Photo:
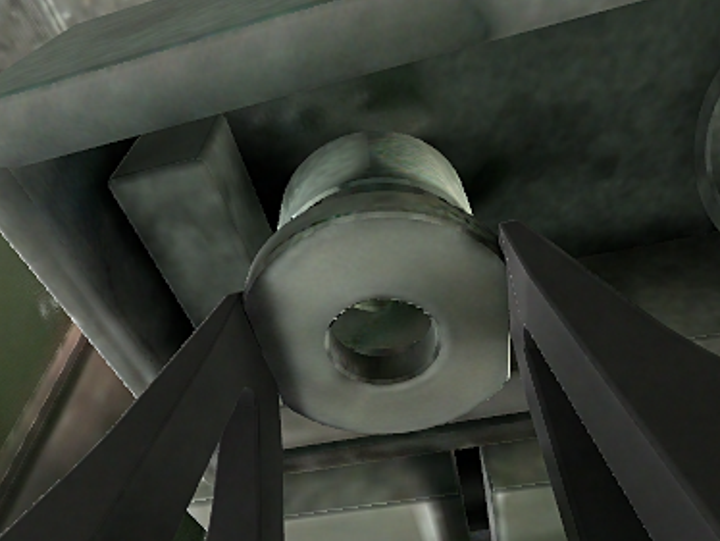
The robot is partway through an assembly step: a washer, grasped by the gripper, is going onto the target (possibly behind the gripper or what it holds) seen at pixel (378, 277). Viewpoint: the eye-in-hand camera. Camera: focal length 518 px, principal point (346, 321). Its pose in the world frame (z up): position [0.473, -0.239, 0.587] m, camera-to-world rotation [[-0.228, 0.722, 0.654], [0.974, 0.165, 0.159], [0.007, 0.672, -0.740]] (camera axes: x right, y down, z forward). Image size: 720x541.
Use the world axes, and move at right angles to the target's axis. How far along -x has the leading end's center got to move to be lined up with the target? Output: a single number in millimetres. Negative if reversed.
-1.8

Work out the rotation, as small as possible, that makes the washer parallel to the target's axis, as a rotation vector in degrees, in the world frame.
[-2, 2, 0]

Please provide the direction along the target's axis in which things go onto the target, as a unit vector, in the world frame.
[0.00, 0.00, -1.00]

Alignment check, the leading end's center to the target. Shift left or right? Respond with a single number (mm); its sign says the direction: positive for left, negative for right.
-0.1

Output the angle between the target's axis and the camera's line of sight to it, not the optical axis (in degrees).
38 degrees

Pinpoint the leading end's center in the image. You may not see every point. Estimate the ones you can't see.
(380, 316)

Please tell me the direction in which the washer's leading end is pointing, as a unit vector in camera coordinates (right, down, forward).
[0.02, -0.64, 0.77]

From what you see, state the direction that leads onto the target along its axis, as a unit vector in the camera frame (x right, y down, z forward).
[-0.01, -0.67, 0.74]

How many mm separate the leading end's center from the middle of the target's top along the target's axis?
13.5 mm

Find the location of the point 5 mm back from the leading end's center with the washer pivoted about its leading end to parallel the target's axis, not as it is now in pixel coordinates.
(382, 337)

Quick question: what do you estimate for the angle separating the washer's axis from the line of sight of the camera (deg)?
39 degrees

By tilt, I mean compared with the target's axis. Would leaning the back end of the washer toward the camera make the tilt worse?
Yes

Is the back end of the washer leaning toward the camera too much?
Yes

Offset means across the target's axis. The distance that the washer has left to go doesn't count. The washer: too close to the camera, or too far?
Too close

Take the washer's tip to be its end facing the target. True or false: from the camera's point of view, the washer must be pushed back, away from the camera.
True

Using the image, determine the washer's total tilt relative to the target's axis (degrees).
3 degrees
